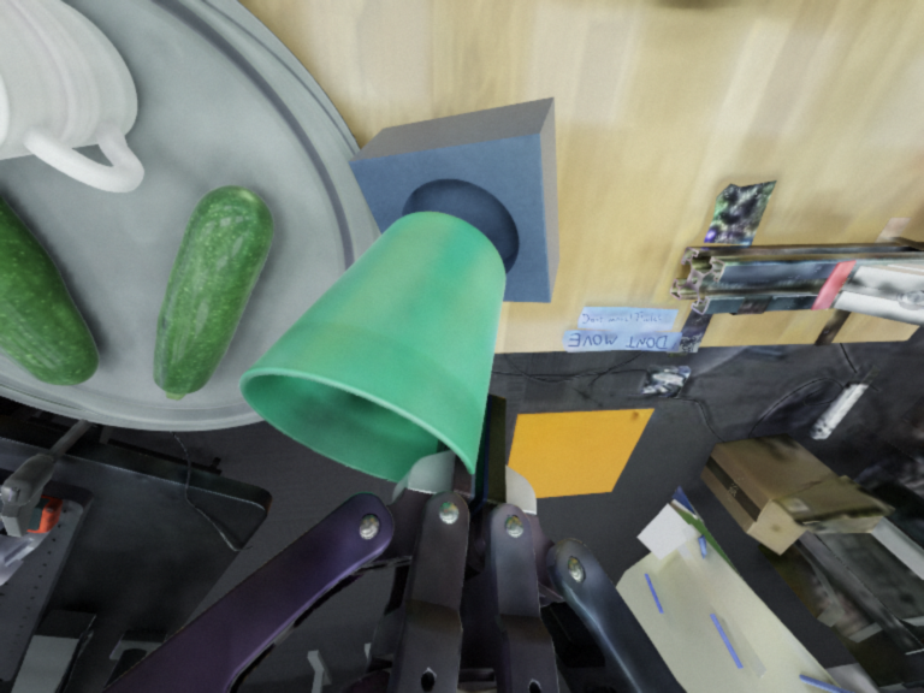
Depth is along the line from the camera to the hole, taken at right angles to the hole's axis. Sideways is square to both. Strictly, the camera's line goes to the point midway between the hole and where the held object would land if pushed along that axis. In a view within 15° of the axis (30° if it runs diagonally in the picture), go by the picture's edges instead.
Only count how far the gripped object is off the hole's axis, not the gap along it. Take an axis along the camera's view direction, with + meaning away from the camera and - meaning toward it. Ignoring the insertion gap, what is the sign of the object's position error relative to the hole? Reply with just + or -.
-
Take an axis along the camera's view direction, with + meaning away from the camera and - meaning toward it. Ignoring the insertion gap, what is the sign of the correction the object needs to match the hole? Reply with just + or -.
+
